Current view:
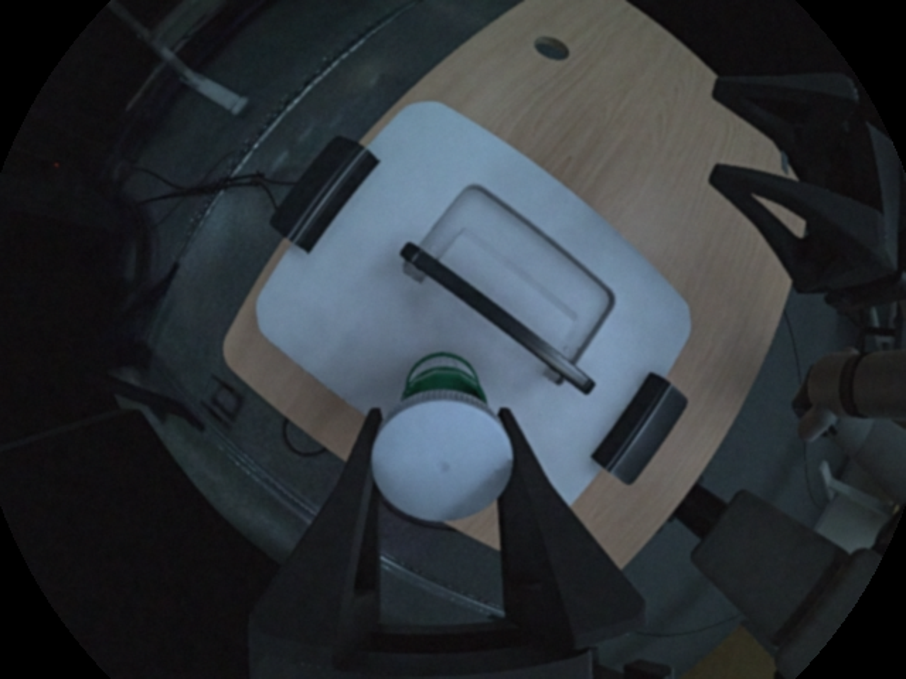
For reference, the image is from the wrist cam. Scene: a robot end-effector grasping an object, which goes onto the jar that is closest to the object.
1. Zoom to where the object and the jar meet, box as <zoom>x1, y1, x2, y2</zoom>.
<zoom>340, 340, 580, 580</zoom>
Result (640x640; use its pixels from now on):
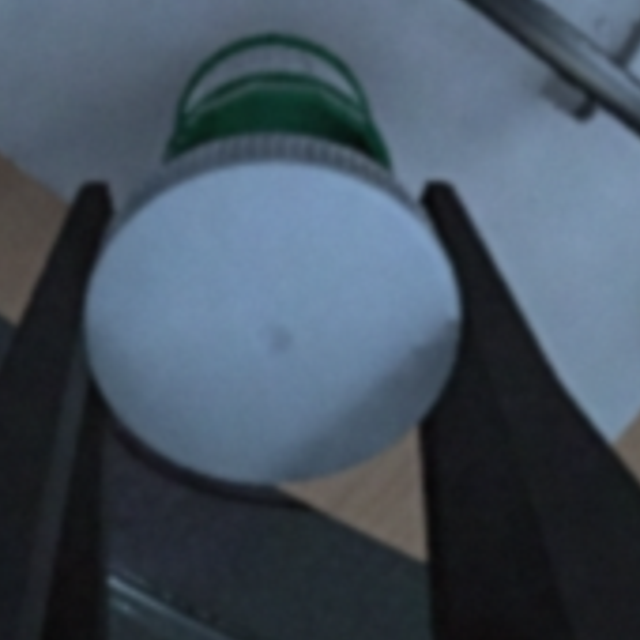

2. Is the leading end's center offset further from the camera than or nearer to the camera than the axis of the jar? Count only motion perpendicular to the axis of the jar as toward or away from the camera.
further

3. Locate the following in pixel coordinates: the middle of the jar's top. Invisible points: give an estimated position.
(278, 206)

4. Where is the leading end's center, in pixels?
(270, 301)

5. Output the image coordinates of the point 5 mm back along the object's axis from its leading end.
(271, 322)

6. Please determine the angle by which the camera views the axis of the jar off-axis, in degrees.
18

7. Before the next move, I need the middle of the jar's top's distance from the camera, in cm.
12.9 cm

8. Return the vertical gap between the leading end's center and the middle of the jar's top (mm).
28

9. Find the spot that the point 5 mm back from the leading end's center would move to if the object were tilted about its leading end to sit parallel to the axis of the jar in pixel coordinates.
(271, 320)

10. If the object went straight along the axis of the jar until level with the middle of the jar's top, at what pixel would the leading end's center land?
(268, 223)

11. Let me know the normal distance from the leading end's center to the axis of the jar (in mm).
3
